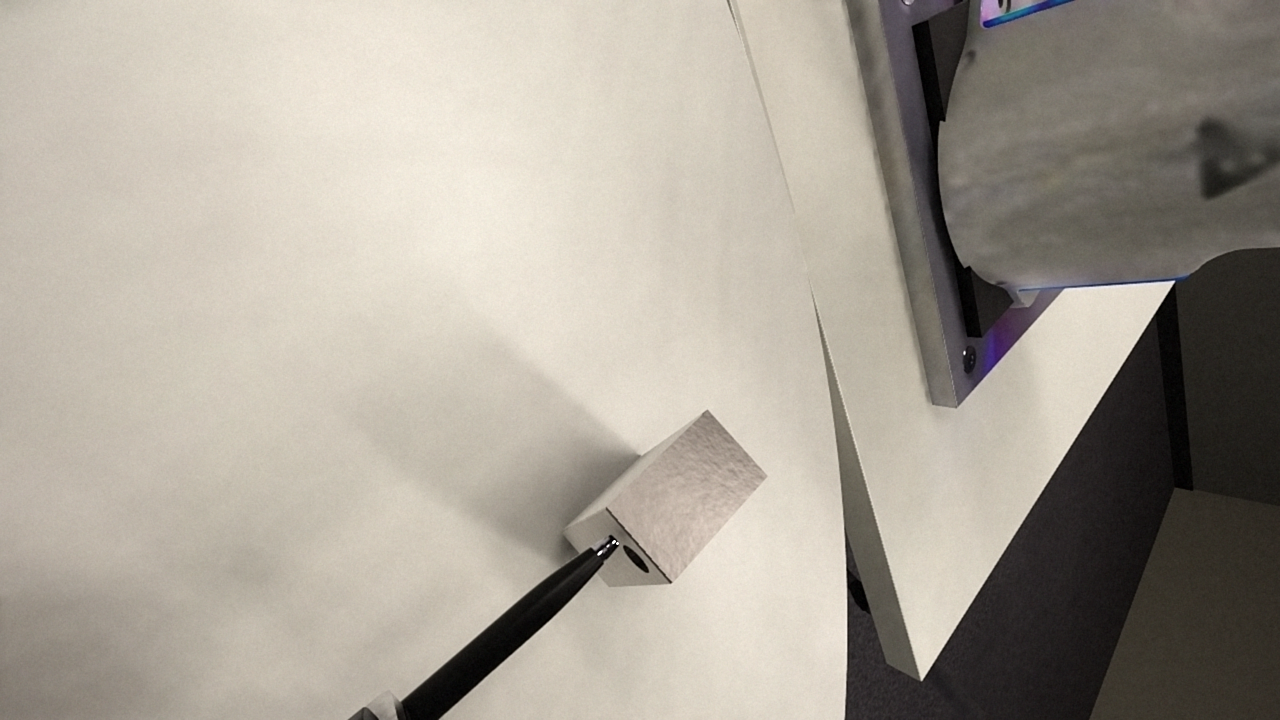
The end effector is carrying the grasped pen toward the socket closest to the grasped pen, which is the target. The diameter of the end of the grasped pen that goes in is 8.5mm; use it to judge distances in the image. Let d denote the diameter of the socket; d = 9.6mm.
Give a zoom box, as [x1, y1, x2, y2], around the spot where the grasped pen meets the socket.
[510, 450, 680, 620]
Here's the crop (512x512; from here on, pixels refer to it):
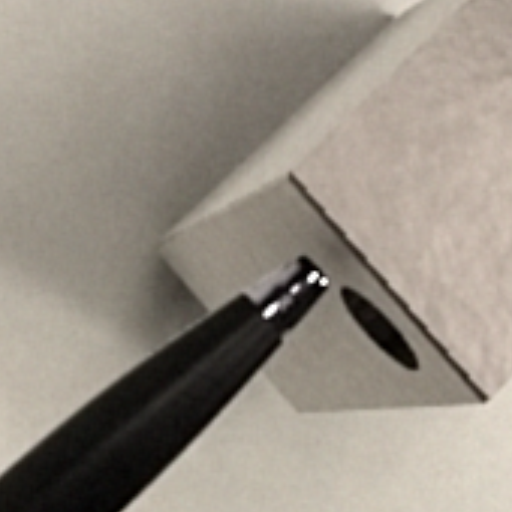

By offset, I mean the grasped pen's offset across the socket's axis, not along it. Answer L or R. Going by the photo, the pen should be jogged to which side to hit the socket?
R

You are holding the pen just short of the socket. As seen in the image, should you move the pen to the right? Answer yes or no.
Yes

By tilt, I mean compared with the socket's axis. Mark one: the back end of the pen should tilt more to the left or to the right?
right

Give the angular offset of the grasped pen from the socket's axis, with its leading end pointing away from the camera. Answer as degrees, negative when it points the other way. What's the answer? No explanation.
-4.6

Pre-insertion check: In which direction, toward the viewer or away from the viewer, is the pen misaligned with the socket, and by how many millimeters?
Toward the viewer, 4 mm

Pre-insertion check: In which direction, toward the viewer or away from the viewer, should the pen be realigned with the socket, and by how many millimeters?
Away from the viewer, 4 mm
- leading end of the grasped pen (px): [317, 269]
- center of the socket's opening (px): [379, 328]
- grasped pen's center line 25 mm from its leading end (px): [80, 476]
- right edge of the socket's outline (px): [417, 370]
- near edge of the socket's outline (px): [389, 319]
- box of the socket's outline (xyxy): [340, 286, 419, 371]
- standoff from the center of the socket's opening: 1 mm
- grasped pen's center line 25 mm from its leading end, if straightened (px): [95, 492]
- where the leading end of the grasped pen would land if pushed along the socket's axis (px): [329, 257]
